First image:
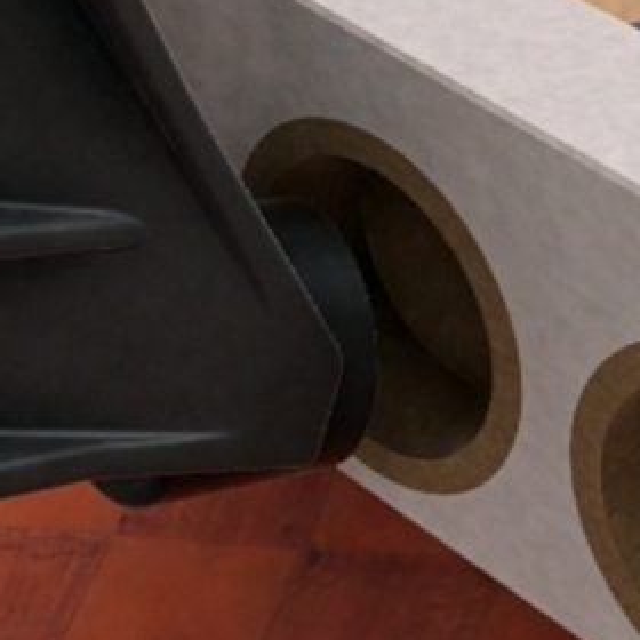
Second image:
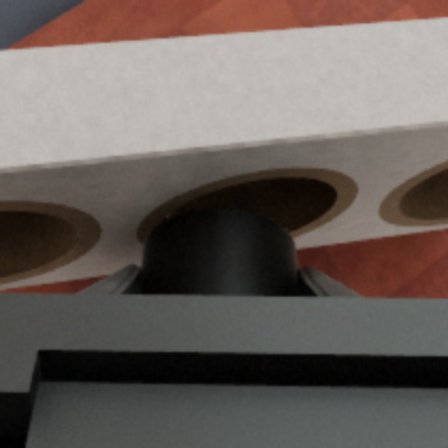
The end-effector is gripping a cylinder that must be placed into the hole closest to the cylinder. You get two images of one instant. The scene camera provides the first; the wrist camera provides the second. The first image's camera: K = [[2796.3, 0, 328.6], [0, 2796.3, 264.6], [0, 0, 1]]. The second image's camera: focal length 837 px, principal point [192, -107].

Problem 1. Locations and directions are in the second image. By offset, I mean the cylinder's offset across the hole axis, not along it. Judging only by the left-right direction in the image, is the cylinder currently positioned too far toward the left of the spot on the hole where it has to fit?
Yes
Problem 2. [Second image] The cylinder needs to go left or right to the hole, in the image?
Right
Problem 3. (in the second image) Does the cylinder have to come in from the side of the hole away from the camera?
Yes
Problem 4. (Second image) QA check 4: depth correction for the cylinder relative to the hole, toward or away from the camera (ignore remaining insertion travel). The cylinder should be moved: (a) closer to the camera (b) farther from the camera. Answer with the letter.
a
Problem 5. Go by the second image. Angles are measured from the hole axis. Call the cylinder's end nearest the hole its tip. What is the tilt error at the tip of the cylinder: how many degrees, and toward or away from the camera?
13° away from the camera
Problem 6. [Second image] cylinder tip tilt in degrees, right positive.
10
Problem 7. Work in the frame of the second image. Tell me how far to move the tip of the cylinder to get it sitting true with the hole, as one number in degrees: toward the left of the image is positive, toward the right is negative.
10°
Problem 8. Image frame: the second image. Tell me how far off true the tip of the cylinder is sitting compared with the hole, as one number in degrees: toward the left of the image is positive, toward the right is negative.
-10°
